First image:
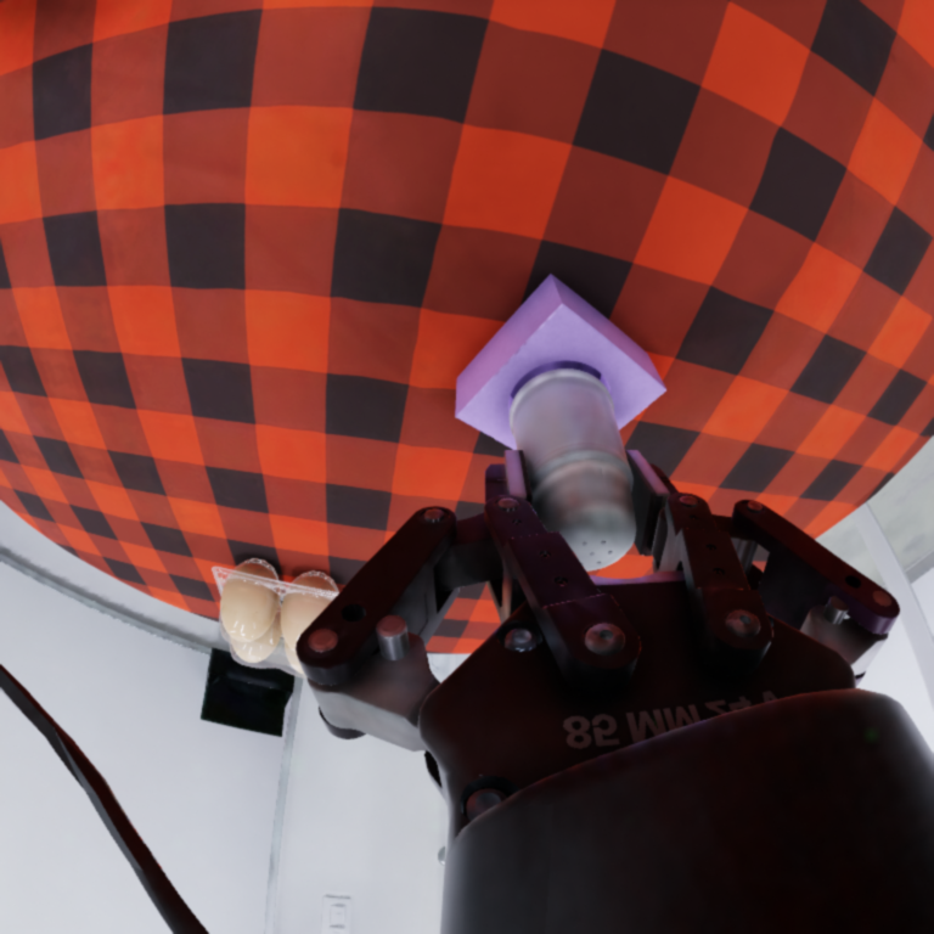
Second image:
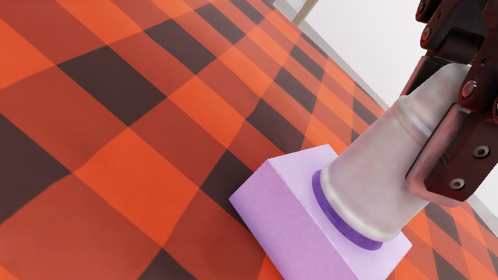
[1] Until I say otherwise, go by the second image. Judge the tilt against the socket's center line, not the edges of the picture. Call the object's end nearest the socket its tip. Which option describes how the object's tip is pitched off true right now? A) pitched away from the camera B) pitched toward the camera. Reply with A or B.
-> A
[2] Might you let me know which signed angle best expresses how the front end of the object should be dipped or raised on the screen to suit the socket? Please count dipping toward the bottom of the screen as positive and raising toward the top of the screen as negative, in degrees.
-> -4°
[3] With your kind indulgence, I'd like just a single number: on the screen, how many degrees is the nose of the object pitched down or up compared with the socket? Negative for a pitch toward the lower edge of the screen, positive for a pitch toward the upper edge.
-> -4°
